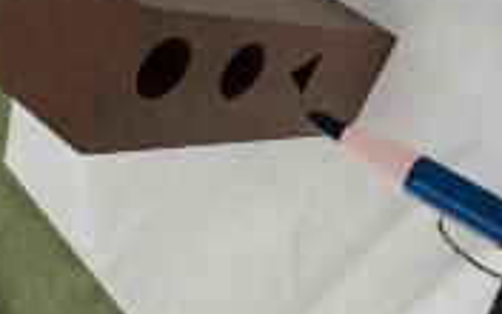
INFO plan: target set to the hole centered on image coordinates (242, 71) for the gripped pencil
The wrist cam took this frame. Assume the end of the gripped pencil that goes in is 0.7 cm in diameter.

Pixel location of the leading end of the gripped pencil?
(308, 113)
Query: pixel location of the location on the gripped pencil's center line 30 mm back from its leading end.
(460, 200)
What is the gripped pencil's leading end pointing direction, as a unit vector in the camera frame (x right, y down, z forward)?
[-0.80, -0.46, 0.38]
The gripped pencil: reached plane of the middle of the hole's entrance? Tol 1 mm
No
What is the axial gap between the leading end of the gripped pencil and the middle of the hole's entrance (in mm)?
10 mm
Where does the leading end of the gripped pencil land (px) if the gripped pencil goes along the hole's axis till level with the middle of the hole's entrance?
(263, 82)
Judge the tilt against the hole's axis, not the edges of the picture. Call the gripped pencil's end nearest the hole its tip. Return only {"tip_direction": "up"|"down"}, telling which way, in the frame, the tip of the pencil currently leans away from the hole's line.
{"tip_direction": "down"}
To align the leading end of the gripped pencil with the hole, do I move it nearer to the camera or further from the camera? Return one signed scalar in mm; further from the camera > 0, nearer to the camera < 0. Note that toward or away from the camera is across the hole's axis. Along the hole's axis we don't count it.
-8
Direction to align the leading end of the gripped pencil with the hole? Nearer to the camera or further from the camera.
Nearer
